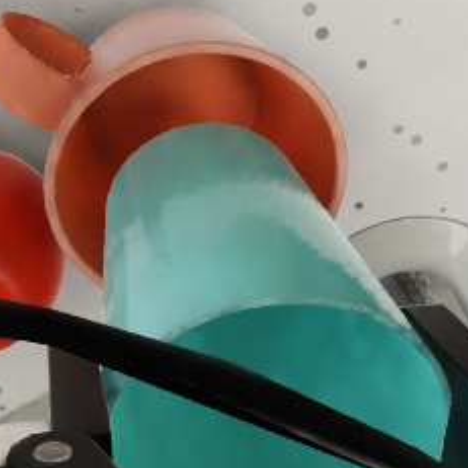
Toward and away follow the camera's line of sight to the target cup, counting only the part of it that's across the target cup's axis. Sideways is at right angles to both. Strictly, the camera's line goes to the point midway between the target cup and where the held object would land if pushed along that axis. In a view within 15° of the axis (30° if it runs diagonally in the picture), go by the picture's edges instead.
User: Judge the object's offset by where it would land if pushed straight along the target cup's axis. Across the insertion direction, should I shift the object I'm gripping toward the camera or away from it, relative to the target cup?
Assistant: I should shift it toward the camera.
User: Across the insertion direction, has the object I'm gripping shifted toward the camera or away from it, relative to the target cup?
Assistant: It has shifted away from the camera.
